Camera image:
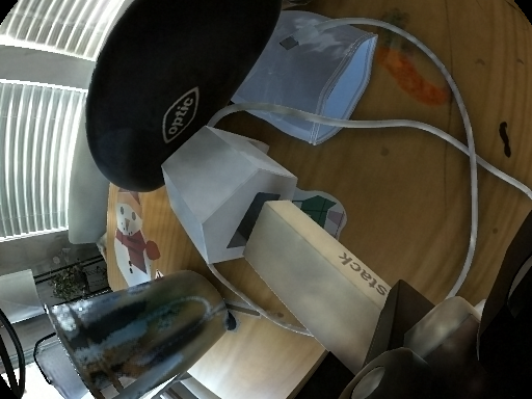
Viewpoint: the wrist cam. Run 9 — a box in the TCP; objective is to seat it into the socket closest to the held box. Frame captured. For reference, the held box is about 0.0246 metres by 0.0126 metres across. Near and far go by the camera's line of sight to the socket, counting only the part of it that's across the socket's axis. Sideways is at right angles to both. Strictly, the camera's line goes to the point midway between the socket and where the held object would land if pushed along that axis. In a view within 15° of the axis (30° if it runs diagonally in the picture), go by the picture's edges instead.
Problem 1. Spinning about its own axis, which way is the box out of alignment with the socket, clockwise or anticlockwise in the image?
It's out anticlockwise.
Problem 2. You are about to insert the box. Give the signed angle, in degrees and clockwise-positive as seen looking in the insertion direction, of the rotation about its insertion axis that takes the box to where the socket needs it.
+8°
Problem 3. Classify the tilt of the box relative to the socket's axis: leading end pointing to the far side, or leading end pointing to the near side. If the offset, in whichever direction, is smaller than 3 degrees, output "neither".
Far side
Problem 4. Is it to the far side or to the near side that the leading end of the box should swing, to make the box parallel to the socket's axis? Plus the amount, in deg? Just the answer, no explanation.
Near side, 5 degrees
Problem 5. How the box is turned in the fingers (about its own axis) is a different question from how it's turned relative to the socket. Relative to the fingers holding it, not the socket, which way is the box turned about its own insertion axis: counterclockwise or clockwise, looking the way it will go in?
Counterclockwise
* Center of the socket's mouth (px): (253, 221)
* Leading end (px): (264, 227)
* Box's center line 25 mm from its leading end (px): (311, 274)
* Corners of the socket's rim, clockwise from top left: (257, 192), (281, 194), (250, 244), (225, 248)
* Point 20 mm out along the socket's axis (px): (289, 258)
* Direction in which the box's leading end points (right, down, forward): [-0.60, -0.54, 0.59]
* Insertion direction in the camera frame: [-0.63, -0.58, 0.52]
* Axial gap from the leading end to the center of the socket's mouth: 5 mm
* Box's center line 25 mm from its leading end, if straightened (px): (312, 275)
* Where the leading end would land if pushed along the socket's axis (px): (256, 219)
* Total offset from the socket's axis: 2 mm
